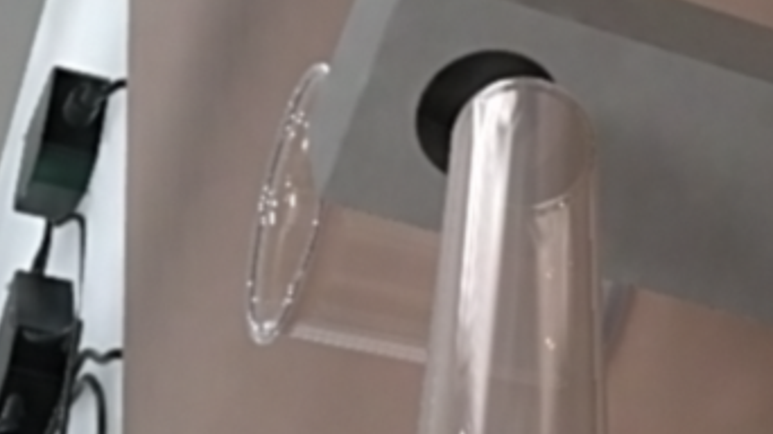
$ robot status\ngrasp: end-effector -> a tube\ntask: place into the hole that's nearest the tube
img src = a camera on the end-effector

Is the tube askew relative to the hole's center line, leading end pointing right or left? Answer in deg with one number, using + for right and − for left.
+7
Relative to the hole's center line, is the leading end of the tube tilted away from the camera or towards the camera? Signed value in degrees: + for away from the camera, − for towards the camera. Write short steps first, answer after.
Leading end at (524, 145)
50 mm back along its center line: (518, 309)
If it were straight, that would be at (596, 356)
The difference has a component of 64.4 px towards the camera
At about 7.93 px/mm, that's 64.4 / 7.93 = 8.1 mm
Its tail end leans asin(8.1 / 50) = 9° that way, so its leading end points away from the camera
=> +9
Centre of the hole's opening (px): (489, 118)
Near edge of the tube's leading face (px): (504, 79)
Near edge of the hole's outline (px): (468, 53)
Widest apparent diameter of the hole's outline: 151 px
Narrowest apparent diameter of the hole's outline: 133 px
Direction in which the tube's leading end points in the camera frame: [0.00, -0.39, 0.92]
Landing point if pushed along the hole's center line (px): (513, 114)
